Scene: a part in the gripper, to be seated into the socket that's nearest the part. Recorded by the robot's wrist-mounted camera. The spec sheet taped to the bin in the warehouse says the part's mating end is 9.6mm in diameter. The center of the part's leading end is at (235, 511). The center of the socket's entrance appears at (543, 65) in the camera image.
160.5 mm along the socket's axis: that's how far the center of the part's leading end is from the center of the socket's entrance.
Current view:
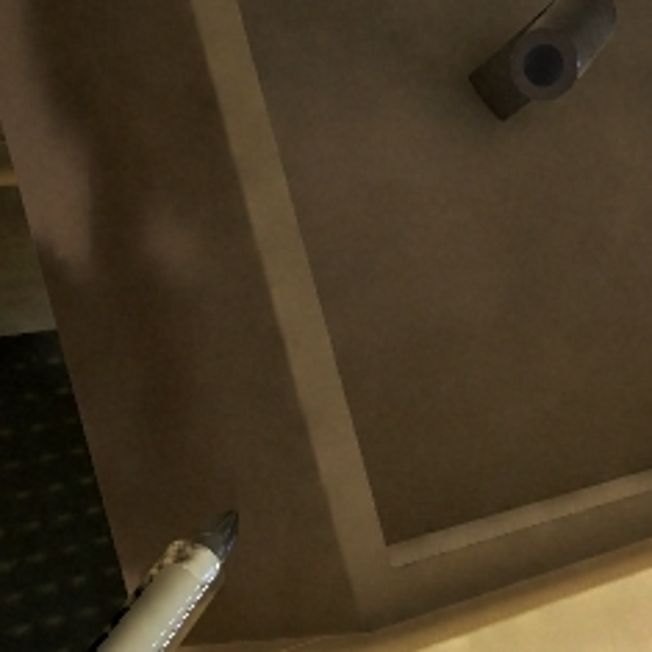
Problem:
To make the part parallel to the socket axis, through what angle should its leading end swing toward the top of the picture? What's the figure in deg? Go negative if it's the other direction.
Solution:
+3
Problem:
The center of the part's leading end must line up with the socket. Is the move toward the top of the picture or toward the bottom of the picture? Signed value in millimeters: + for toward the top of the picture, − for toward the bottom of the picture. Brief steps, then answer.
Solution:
Leading end at (235, 511), socket at (543, 65)
Gap along the axis ≈ 160.5 mm
Pushed straight in, it lands at (554, 107)
Its miss has a component of 38.0 px toward the bottom of the picture
Scale that way ≈ 4.13 px/mm
Offset = 38.0 / 4.13 = 9.2 mm
=> +9.2
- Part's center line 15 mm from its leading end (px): (189, 574)
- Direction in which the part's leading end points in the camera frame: [0.44, -0.62, 0.65]
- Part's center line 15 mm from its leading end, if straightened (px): (184, 576)
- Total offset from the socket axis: 10.4 mm
